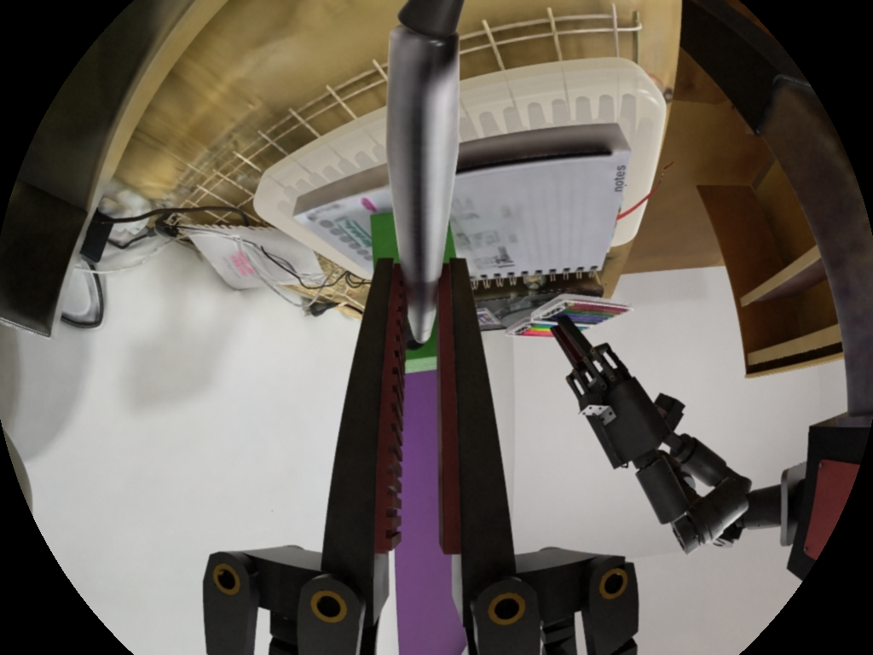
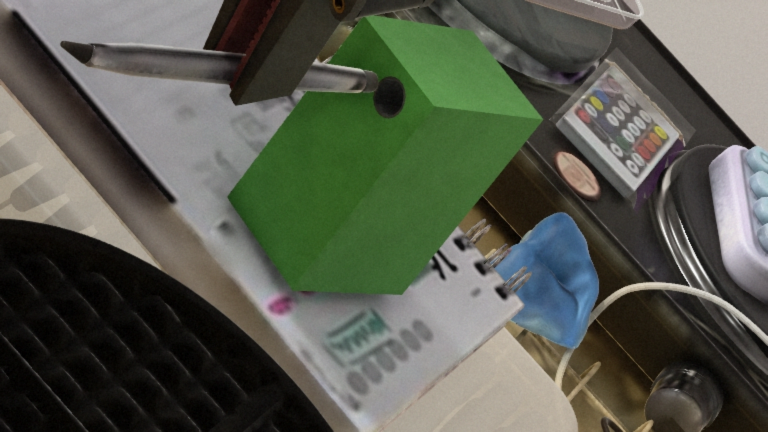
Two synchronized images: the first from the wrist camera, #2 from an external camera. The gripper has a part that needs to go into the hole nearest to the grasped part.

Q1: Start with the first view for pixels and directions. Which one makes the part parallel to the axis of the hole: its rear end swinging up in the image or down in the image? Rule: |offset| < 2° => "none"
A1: none

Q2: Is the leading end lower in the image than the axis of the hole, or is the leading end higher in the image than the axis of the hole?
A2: lower

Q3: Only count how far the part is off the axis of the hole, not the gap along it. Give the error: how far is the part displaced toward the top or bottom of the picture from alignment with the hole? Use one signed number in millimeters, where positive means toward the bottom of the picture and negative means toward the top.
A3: +1.6 mm

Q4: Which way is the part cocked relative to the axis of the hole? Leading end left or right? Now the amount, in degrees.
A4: right, 1°
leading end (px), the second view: [371, 82]
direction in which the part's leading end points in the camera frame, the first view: [-0.04, 0.26, 0.96]
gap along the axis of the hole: 7.8 mm
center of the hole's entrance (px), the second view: [389, 97]
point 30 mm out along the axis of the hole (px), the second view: [332, 90]
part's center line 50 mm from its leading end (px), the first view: [421, 301]
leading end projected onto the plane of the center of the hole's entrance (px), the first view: [421, 339]
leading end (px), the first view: [421, 336]
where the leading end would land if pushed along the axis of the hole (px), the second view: [386, 83]

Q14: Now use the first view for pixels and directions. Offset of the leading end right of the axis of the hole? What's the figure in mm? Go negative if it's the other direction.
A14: 4.7

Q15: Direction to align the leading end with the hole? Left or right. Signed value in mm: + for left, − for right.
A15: 4.7
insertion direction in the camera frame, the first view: [-0.06, 0.25, 0.97]
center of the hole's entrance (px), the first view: [412, 336]
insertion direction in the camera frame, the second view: [0.64, 0.05, 0.76]
